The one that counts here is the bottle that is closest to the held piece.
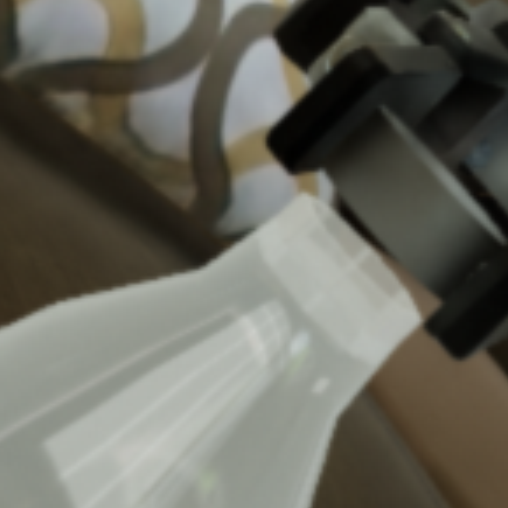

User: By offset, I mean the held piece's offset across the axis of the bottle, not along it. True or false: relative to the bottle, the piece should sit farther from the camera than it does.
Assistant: False
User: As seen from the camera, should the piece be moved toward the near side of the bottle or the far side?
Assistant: near
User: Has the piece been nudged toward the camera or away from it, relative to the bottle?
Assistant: Away from it
